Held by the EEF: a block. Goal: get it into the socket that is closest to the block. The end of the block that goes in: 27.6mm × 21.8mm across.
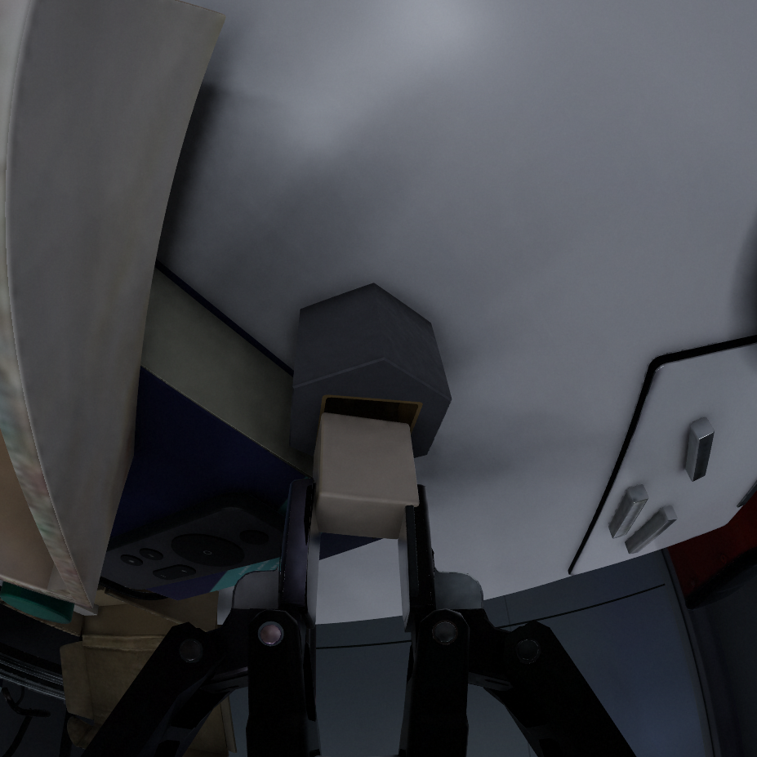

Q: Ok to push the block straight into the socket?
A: Not yet. Tilt the block's tail end 3° right, pivoting on its leading end. Move the block 2.6 mm right and 1.5 mm closer to the camera. Then push it straight in.
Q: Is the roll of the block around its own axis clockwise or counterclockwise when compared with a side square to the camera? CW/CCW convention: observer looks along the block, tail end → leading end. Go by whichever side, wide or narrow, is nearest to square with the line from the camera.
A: clockwise
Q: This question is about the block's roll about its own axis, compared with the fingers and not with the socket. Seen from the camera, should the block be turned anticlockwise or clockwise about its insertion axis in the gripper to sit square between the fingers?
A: Anticlockwise
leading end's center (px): [359, 439]
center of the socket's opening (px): [366, 425]
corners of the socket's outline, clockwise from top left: [326, 396], [419, 404], [402, 449], [319, 444]
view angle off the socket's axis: 50°
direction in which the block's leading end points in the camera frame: [0.02, -0.73, 0.68]
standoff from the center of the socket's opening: 4.3 mm
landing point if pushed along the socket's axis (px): [359, 428]
